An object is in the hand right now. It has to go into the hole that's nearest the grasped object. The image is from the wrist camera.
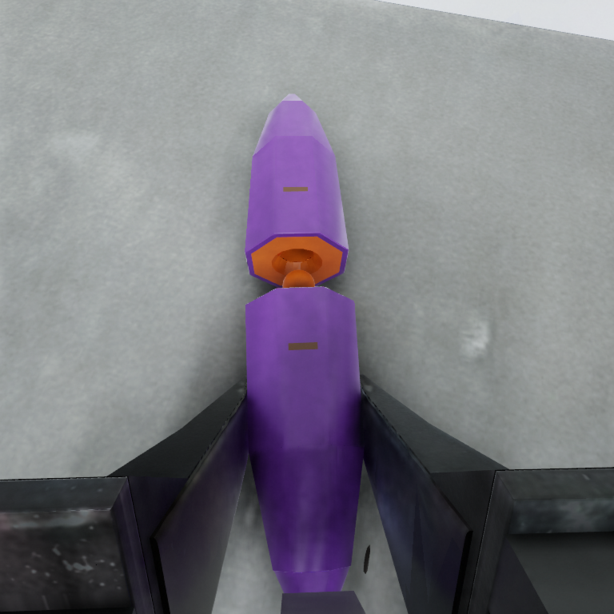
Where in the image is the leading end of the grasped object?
(298, 272)
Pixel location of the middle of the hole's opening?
(297, 263)
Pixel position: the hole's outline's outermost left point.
(272, 263)
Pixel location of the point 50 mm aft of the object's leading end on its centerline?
(305, 421)
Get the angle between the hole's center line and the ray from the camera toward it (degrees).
58 deg
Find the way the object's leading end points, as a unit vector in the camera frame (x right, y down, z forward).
[-0.05, -0.90, 0.43]
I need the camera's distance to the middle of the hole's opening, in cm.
14.0 cm
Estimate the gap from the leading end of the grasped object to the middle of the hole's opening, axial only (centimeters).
0.2 cm
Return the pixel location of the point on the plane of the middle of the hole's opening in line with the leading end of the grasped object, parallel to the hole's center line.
(298, 265)
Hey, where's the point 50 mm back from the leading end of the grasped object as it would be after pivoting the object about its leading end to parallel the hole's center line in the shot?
(303, 420)
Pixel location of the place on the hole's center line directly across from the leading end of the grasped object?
(297, 269)
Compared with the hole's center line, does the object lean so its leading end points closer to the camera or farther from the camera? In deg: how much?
Closer, 1 deg
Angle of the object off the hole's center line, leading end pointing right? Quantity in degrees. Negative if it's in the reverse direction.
-1
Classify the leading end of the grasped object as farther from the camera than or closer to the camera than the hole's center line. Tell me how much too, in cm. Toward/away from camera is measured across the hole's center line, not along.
Farther, 0.2 cm
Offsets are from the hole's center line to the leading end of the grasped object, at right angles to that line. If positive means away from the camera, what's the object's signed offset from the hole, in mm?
+2 mm
